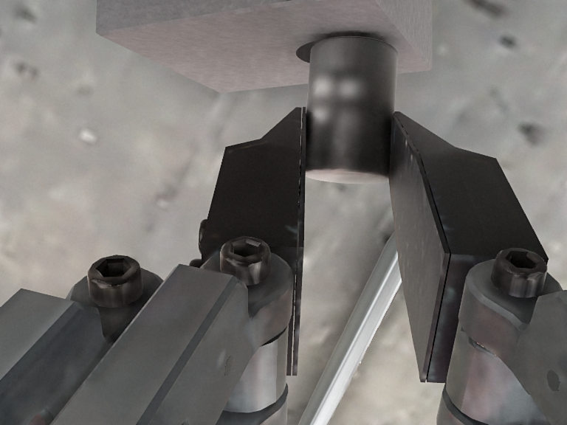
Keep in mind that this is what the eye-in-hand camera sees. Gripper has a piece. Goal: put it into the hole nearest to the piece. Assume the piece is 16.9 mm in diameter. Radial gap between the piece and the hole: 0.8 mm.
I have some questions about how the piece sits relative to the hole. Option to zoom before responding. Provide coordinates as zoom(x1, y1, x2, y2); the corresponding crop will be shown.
zoom(210, 0, 500, 290)
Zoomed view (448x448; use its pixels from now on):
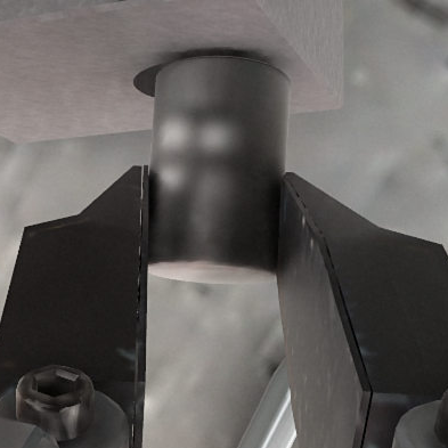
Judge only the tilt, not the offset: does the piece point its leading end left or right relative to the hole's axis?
right
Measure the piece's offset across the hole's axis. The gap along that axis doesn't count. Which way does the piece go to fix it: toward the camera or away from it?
Away from the camera, 6 mm.
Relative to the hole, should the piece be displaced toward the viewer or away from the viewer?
Away from the viewer
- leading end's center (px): [223, 77]
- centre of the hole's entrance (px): [203, 82]
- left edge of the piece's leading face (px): [156, 74]
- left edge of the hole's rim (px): [133, 83]
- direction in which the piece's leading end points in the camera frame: [0.08, -0.99, 0.08]
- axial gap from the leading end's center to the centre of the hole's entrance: 1 mm
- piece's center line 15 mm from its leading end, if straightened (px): [222, 194]
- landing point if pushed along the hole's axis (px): [223, 68]
